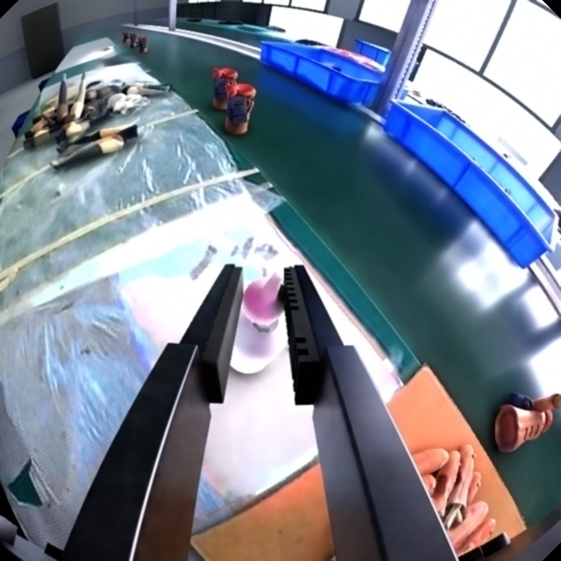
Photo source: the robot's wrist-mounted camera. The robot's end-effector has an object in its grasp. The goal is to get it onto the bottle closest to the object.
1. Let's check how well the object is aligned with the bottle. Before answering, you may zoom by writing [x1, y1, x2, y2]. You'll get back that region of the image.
[170, 160, 360, 350]
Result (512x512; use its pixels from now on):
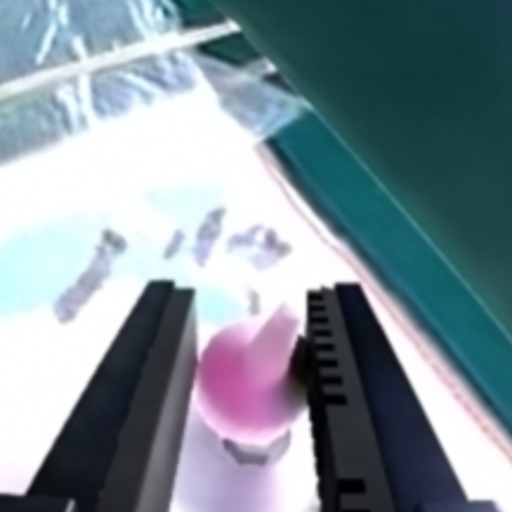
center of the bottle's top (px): (257, 423)
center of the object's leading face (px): (248, 389)
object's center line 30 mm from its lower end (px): (280, 322)
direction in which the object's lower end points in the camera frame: [-0.18, 0.32, 0.93]
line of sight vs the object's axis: 15°
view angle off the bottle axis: 24°
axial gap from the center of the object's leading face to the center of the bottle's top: 28.2 mm
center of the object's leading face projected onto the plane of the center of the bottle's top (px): (233, 456)

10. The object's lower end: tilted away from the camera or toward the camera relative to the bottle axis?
away

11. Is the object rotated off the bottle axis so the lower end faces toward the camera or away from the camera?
away

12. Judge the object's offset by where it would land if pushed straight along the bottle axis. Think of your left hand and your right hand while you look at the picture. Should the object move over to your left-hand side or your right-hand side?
It should move over to the right-hand side.

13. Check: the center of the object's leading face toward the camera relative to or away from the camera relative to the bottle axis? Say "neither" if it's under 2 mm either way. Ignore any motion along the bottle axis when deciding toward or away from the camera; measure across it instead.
toward

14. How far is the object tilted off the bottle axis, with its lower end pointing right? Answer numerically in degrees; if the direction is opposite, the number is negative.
-4

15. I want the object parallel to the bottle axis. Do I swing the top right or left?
left
